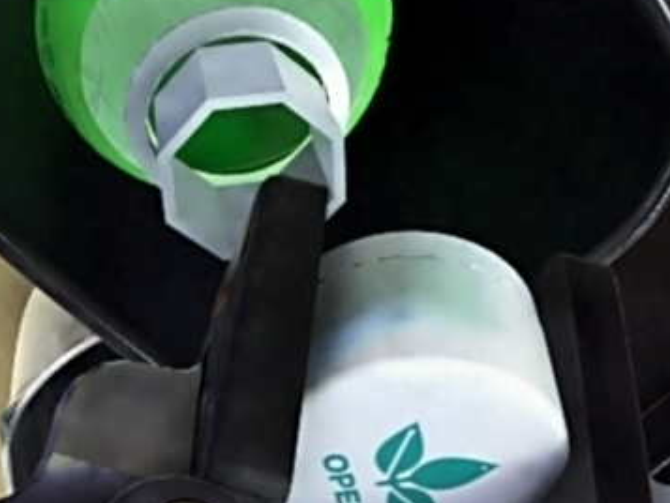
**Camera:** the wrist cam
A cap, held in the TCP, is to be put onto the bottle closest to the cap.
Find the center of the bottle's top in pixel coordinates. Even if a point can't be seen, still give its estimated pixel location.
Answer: (254, 179)
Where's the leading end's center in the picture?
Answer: (403, 341)
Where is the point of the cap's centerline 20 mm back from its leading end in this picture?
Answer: (413, 474)
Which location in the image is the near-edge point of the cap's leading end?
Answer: (370, 233)
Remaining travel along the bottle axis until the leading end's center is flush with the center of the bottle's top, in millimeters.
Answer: 22.5 mm
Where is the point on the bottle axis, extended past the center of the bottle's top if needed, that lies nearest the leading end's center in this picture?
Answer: (281, 284)
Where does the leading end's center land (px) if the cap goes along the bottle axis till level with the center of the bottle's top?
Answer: (358, 235)
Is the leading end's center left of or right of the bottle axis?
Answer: Right
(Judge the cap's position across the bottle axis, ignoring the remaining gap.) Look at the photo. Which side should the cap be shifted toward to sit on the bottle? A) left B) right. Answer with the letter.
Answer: A
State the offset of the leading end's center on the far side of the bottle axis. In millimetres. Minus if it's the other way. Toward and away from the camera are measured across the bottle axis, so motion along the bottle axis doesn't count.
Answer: 13.0
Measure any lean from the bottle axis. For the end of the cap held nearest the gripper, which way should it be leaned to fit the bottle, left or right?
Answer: right
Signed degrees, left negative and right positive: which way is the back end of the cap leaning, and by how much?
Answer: -11.5°
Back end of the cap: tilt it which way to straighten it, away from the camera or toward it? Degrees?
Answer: Away from the camera, 3.5°
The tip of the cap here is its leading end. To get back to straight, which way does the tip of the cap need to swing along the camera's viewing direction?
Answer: Toward the camera
